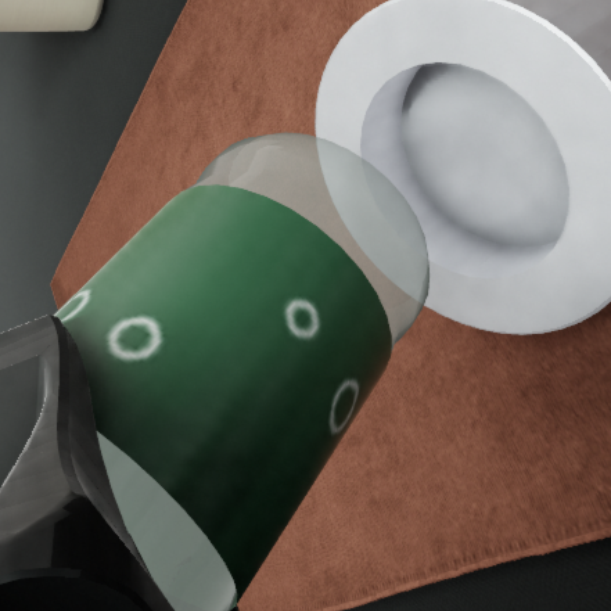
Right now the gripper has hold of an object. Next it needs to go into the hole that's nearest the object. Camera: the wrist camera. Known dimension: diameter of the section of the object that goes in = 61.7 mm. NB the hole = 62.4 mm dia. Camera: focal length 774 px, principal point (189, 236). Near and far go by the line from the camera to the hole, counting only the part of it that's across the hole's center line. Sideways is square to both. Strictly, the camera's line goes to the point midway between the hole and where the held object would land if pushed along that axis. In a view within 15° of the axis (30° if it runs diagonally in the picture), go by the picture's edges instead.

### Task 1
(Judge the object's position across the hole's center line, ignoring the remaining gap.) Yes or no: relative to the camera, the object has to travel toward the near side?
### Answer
Yes

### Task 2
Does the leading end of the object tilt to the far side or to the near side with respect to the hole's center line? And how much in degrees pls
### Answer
1.5° to the far side

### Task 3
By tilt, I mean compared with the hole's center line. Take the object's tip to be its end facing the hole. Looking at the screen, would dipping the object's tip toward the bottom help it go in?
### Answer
Yes

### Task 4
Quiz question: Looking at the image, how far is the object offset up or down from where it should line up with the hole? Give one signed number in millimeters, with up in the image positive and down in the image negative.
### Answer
+8.0 mm

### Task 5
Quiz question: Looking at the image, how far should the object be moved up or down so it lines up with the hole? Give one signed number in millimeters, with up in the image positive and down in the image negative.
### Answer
-8.0 mm

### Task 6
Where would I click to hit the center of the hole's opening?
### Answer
(453, 175)

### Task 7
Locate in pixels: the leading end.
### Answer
(321, 227)

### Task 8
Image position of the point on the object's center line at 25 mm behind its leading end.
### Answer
(268, 292)

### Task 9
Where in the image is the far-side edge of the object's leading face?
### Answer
(267, 266)

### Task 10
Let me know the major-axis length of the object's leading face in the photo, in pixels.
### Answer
231

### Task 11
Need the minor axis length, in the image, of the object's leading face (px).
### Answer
147

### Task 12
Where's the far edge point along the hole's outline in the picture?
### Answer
(385, 219)

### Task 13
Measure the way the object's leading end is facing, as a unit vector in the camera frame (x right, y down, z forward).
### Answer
[0.58, -0.61, 0.53]

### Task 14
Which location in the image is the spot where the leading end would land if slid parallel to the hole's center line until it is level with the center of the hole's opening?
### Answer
(420, 162)

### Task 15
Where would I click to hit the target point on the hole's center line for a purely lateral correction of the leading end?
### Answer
(355, 243)

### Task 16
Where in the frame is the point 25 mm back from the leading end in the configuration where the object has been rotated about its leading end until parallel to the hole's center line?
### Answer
(250, 273)
